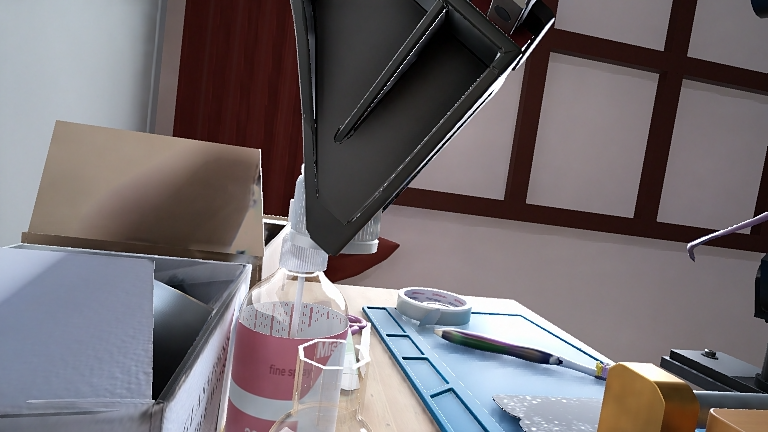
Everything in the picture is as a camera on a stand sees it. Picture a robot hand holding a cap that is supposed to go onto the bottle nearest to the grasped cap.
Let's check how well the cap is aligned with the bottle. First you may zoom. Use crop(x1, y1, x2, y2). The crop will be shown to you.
crop(230, 230, 420, 420)
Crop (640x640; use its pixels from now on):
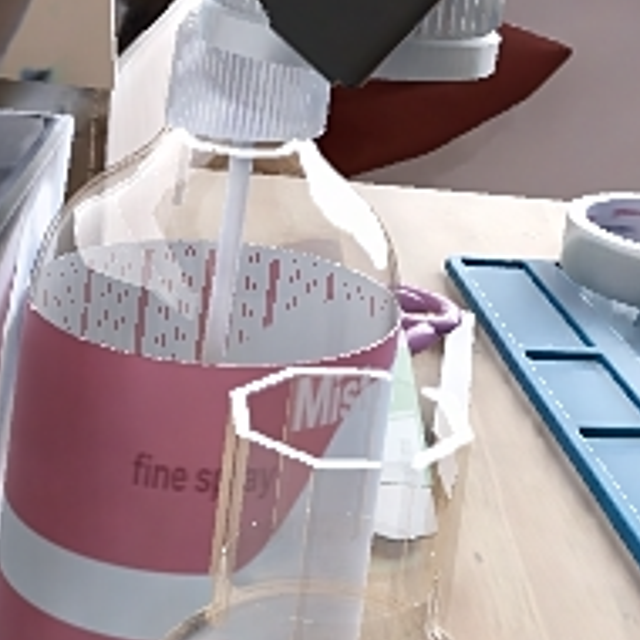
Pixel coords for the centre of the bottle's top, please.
(349, 414)
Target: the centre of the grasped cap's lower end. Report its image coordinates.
(347, 49)
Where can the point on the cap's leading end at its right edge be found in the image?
(493, 68)
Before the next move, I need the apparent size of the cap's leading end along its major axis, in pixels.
297 px
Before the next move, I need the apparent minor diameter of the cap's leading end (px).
46 px
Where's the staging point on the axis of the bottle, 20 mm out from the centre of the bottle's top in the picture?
(373, 232)
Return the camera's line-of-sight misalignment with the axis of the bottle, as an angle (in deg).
67.3 degrees
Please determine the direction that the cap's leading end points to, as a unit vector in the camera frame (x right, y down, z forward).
[-0.14, 0.99, 0.07]
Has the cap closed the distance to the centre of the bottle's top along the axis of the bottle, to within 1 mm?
No
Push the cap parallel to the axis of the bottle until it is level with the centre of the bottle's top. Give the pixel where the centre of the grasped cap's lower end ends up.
(302, 396)
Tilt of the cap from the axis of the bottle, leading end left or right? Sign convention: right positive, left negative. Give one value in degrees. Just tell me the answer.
-0.2
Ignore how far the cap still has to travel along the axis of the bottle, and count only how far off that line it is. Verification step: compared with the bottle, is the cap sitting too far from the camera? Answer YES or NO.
YES
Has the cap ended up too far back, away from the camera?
Yes
